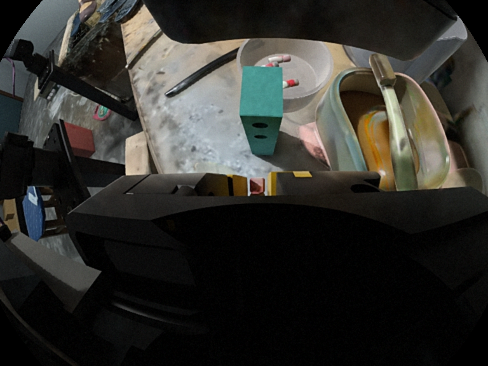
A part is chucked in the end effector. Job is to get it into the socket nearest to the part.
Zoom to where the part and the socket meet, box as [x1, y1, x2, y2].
[200, 90, 330, 220]
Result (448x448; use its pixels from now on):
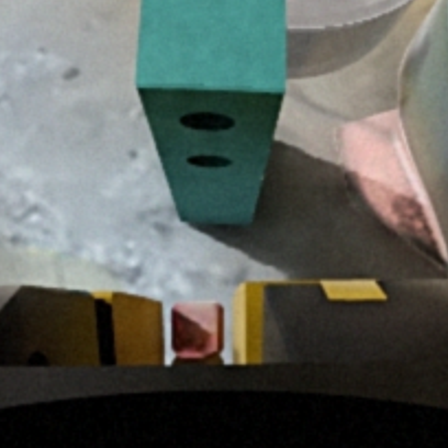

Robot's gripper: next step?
Swing the part's tail end 4 degrees left and 6 degrees closer to the camera, pivoting on its leading end. Move the part 2 mm closer to the camera. Then slide it straight in.
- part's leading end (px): [197, 302]
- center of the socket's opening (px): [207, 122]
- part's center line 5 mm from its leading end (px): [197, 334]
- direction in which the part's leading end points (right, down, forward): [-0.02, -1.00, -0.08]
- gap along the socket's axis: 29 mm
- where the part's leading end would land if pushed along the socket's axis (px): [206, 125]
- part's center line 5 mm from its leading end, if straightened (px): [195, 334]
